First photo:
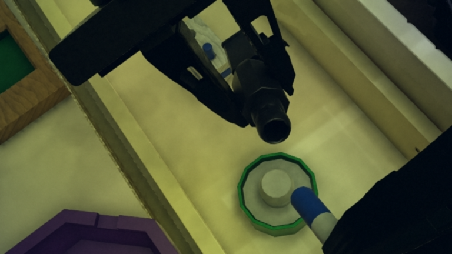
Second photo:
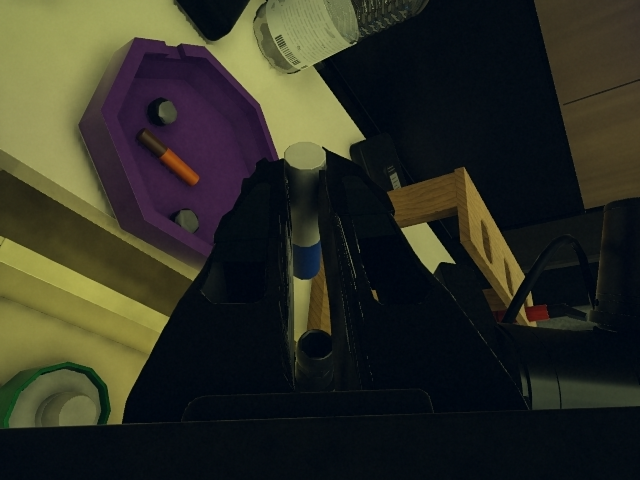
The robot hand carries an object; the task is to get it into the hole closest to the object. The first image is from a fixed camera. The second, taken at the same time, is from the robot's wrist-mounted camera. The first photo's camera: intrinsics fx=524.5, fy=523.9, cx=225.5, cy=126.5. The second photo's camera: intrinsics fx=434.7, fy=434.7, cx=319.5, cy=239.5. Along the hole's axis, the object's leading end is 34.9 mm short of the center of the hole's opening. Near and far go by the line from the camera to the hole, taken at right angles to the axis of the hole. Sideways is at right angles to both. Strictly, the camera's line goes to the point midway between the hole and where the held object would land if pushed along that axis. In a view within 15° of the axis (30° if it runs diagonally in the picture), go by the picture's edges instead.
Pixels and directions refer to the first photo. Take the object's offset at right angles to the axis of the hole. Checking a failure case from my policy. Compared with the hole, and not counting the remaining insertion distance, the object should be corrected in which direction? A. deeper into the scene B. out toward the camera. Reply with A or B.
B
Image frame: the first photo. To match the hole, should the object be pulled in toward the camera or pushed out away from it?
Pulled in
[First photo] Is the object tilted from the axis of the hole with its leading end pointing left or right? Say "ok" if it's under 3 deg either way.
Left
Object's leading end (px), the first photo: (300, 195)
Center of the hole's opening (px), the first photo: (275, 131)
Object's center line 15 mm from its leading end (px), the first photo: (320, 220)
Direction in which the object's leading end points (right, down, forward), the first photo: [-0.32, -0.43, 0.85]
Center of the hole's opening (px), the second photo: (316, 343)
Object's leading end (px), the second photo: (304, 268)
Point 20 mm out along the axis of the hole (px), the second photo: (318, 306)
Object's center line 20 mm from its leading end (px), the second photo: (304, 225)
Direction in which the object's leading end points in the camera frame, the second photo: [-0.03, 0.59, 0.80]
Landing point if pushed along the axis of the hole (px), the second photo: (302, 338)
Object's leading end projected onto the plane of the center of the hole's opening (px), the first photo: (277, 141)
